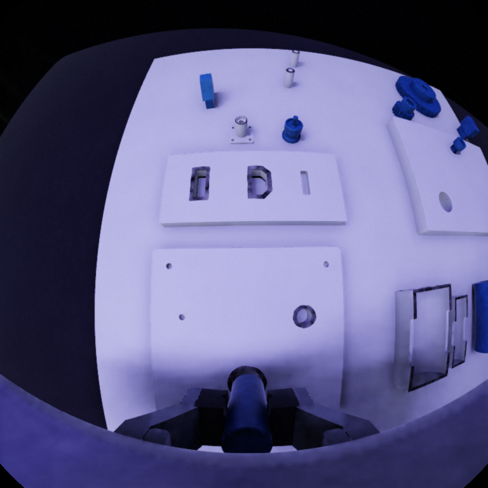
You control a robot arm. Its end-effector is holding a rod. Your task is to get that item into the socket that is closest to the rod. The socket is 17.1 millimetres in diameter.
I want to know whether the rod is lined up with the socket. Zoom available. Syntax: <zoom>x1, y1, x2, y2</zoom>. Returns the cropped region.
<zoom>180, 320, 330, 470</zoom>
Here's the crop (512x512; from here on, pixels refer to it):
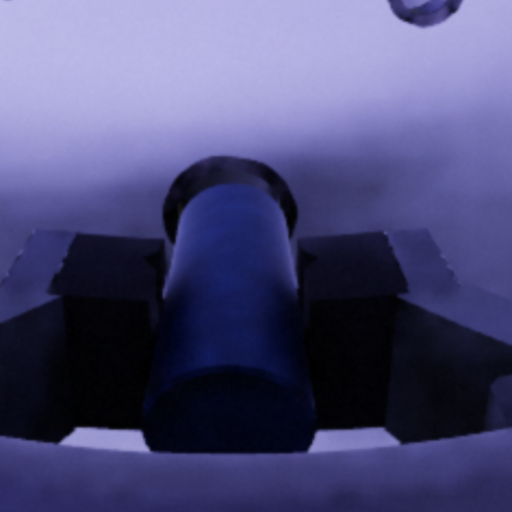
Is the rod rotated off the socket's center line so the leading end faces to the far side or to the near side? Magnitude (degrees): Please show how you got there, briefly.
If it were straight, the rod would be seen about 23° from end-on
It's seen about 24° from end-on
Its back end leans 24 - 23 = 1° to the far side, so its leading end points to the near side
Answer: 1° to the near side
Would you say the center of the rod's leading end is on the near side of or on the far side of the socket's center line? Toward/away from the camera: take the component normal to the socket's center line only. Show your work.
Leading end at [232, 229], socket at [230, 216]
Gap along the axis ≈ 13.4 mm
Pushed straight in, it lands at [232, 198]
Its miss has a component of 18.6 px to the near side
Scale that way ≈ 5.4 px/mm
Offset = 18.6 / 5.4 = 3.4 mm
Answer: near side
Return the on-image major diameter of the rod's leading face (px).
107
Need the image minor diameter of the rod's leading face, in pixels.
91
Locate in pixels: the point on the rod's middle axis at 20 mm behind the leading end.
[231, 292]
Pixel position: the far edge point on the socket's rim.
[230, 261]
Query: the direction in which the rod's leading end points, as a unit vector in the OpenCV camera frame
[0.02, 0.21, 0.98]
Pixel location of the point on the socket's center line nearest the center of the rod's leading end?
[229, 249]
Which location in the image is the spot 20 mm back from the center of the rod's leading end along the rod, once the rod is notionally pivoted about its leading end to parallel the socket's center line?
[232, 290]
